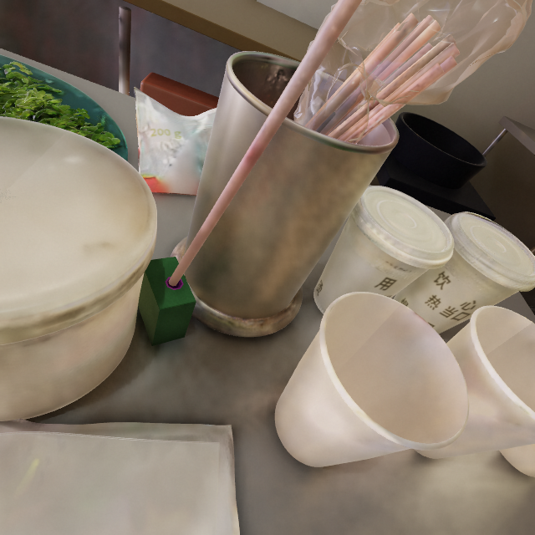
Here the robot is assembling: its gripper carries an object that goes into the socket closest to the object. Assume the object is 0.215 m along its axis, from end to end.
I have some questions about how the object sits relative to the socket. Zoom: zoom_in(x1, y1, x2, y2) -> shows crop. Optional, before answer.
zoom_in(130, 230, 230, 330)
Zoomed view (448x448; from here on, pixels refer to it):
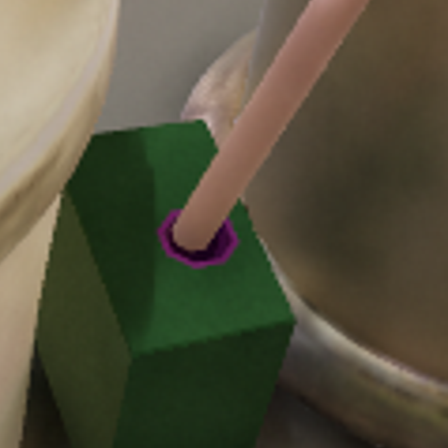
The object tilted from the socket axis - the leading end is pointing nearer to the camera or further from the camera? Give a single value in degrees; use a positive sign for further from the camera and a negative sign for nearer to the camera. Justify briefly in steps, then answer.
If it were straight, the object would be seen about 40° from end-on
It's seen about 33° from end-on
Its tail end leans 40 - 33 = 7° nearer to the camera, so its leading end points further from the camera
Answer: 7
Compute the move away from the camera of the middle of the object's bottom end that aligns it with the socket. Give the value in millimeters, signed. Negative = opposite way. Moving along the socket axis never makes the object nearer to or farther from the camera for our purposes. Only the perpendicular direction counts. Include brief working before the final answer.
Leading end at [191, 234], socket at [198, 236]
Gap along the axis ≈ 1.5 mm
Pushed straight in, it lands at [189, 241]
Its miss has a component of 6.4 px nearer to the camera
Scale that way ≈ 5.53 px/mm
Offset = 6.4 / 5.53 = 1.2 mm
Answer: 1.2
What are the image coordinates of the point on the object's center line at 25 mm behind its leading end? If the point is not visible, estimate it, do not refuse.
[250, 142]
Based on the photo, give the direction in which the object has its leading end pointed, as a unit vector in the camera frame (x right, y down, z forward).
[-0.50, 0.50, 0.71]
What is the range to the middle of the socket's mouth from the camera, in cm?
21.8 cm
